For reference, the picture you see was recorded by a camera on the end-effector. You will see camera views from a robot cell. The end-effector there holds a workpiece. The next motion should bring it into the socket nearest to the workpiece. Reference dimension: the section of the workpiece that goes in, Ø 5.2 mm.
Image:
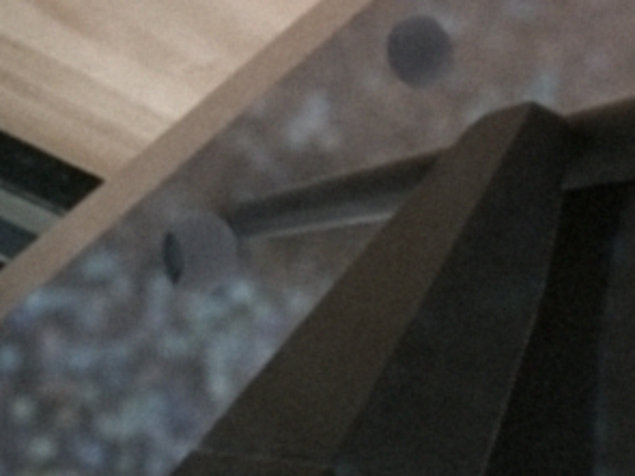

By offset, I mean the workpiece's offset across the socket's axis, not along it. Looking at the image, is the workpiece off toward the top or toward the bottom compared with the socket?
It's off toward the top of the image.

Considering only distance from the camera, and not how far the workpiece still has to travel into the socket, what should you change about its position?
Move it closer to the camera
